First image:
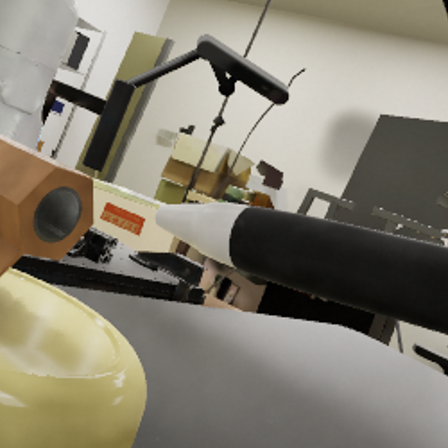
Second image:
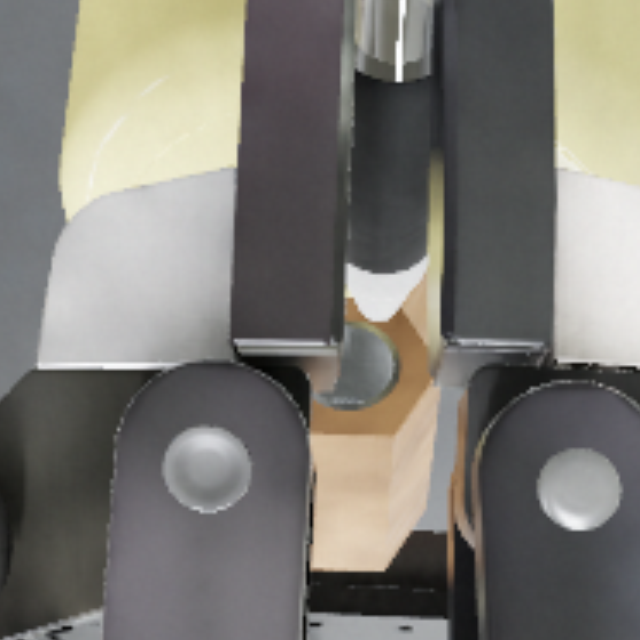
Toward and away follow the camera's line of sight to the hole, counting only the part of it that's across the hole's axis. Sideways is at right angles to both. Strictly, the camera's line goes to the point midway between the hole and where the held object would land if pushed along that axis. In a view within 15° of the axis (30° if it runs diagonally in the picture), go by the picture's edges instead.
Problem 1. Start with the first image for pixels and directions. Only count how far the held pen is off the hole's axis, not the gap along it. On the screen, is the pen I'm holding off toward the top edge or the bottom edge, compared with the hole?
top
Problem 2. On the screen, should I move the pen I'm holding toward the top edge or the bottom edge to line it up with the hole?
bottom
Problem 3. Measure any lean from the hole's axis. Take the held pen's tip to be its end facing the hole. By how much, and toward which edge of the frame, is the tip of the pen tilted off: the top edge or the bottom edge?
8° toward the bottom edge
